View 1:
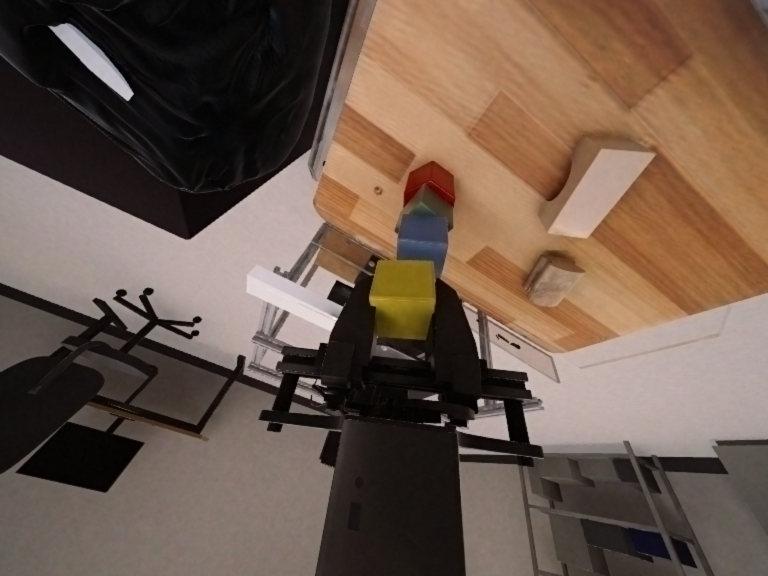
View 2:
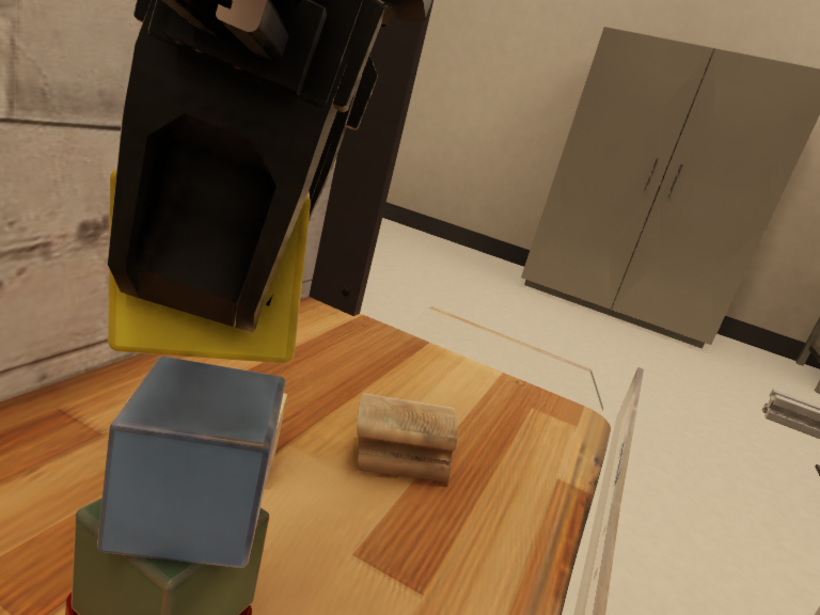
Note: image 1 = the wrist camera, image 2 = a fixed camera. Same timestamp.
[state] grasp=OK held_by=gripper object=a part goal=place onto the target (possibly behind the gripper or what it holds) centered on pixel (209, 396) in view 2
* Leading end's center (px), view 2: (214, 330)
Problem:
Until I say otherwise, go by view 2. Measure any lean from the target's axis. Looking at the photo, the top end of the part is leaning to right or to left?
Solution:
left
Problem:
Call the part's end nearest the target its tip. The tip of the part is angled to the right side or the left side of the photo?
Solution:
It is angled to the right side.
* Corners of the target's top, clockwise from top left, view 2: (159, 353), (287, 375), (270, 448), (107, 423)
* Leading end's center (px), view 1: (405, 280)
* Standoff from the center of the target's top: 18.0 mm
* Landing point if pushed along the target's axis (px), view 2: (203, 411)
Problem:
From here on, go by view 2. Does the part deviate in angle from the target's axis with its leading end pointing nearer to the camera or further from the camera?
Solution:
Nearer
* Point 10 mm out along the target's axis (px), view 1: (418, 272)
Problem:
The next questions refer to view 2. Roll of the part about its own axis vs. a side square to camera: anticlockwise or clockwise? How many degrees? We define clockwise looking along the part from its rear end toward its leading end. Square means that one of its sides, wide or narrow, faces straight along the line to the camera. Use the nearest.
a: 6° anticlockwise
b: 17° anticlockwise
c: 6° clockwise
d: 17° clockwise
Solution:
c
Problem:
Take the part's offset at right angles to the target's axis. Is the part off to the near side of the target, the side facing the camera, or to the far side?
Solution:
near
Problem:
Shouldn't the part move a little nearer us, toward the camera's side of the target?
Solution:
No
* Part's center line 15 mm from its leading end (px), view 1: (403, 299)
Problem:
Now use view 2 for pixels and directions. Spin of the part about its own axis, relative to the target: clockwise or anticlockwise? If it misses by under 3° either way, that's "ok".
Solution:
Anticlockwise
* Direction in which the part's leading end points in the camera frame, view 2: [-0.15, 0.95, 0.28]
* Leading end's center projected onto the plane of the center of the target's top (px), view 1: (410, 260)
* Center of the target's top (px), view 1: (419, 261)
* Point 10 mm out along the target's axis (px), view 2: (215, 354)
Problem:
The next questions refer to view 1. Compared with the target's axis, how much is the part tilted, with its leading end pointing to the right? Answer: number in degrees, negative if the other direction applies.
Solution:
-4
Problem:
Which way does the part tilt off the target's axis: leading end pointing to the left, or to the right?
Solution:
Left
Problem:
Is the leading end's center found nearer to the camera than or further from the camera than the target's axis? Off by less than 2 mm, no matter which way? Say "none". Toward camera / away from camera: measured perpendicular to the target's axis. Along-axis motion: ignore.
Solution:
none
